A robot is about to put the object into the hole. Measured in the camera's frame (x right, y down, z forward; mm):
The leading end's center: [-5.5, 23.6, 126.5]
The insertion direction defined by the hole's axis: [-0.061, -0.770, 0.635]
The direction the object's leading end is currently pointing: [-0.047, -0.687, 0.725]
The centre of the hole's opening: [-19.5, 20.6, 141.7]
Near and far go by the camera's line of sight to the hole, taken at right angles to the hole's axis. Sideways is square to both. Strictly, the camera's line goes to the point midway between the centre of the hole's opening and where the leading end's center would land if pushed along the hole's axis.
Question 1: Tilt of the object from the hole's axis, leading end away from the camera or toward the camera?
away
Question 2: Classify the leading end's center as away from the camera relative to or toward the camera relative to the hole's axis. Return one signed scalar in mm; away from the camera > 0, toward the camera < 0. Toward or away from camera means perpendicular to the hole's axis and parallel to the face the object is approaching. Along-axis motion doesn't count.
-10.7
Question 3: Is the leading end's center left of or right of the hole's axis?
right
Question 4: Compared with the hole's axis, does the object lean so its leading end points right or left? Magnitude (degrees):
right, 1.3°
